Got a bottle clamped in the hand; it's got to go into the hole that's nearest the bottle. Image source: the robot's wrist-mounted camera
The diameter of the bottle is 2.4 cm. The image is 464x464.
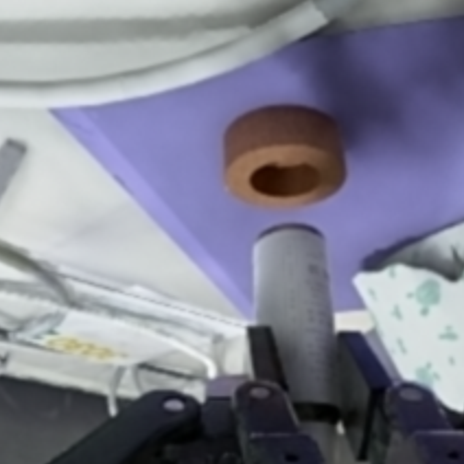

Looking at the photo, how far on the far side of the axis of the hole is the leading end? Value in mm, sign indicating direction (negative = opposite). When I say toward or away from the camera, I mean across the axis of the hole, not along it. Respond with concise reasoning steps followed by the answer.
Leading end at (289, 241), hole at (285, 180)
Gap along the axis ≈ 24.1 mm
Pushed straight in, it lands at (285, 177)
Its miss has a component of 3.0 px toward the camera
Scale that way ≈ 1.48 px/mm
Offset = 3.0 / 1.48 = 2.0 mm
So: -2.0
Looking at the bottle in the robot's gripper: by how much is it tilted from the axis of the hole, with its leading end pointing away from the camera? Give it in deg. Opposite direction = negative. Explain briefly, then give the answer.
If it were straight, the bottle would be seen about 65° from end-on
It's seen about 56° from end-on
Its rear end leans 65 - 56 = 9° toward the camera, so its leading end points away from the camera
So: 9
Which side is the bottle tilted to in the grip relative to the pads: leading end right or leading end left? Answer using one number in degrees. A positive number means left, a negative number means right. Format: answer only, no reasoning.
0
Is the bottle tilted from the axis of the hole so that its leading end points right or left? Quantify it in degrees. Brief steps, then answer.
Leading end at (289, 241)
50 mm back along its center line: (298, 388)
If it were straight, that would be at (296, 395)
The difference has a component of 2.0 px right
At about 3.42 px/mm, that's 2.0 / 3.42 = 0.6 mm
Its rear end leans asin(0.6 / 50) = 1° that way, so its leading end points left
So: left, 1°
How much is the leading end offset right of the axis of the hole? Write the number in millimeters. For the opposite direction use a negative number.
0.2
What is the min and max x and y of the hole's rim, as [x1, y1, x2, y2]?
[248, 160, 321, 197]
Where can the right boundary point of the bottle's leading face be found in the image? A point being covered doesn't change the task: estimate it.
(325, 239)
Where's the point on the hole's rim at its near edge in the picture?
(284, 160)
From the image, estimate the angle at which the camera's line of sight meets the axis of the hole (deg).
60°
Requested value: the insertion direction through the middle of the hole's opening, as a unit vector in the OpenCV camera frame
[0.02, -0.94, 0.34]
